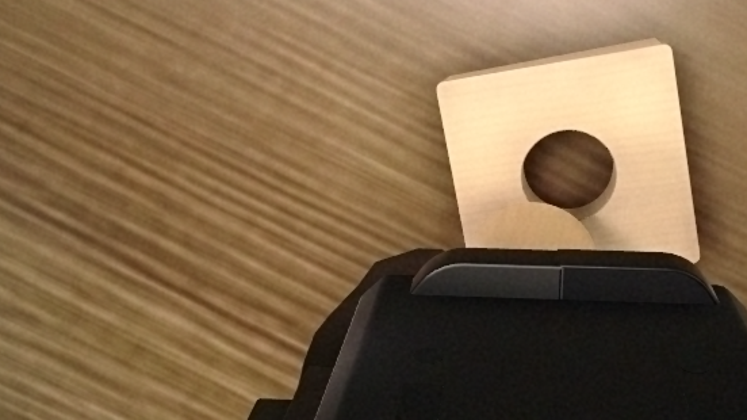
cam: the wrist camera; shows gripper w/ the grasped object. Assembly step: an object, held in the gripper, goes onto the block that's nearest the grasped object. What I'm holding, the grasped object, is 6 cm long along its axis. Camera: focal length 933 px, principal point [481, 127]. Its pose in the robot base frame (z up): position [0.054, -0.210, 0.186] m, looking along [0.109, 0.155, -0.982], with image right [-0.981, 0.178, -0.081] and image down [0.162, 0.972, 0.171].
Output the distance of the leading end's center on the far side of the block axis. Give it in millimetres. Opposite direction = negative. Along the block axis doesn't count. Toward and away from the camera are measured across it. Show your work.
Leading end at [531, 265], block at [569, 174]
Gap along the axis ≈ 10.6 mm
Pushed straight on, it lands at [533, 248]
Its miss has a component of 75.7 px away from the camera
Scale that way ≈ 5.0 px/mm
Offset = 75.7 / 5.0 = 15.1 mm
Answer: +15.1
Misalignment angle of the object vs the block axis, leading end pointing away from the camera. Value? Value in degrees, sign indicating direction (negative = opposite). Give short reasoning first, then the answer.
If it were straight, the object would be seen about 18° from end-on
It's seen about 19° from end-on
Its tail end leans 19 - 18 = 1° away from the camera, so its leading end points toward the camera
Answer: -1
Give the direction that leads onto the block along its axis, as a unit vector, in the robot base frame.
[0.00, 0.00, -1.00]
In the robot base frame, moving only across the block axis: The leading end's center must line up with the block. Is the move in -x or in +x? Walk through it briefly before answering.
Move right ≈ 6.7 mm, along [-0.98, 0.19, 0.00]
Move away from the camera ≈ -15.1 mm, along [0.19, 0.98, 0.00]
x: 6.7 × -0.98 + -15.1 × 0.19 = -9.4 mm
Answer: -x
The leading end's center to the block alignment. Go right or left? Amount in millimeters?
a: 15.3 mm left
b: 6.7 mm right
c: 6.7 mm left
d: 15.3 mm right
b
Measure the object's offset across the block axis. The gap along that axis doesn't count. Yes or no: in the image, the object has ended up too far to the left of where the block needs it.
Yes
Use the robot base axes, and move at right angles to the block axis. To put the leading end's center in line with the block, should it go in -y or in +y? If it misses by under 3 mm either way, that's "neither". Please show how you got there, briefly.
Move right ≈ 6.7 mm, along [-0.98, 0.19, 0.00]
Move away from the camera ≈ -15.1 mm, along [0.19, 0.98, 0.00]
y: 6.7 × 0.19 + -15.1 × 0.98 = -13.5 mm
Answer: -y
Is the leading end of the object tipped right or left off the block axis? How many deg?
Left, 2 degrees
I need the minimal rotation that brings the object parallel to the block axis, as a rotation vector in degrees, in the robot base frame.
[1, 2, 0]
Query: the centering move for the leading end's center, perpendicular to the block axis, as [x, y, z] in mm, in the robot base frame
[-9.5, -13.6, 0.0]
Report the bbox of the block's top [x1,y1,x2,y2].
[434, 41, 704, 297]
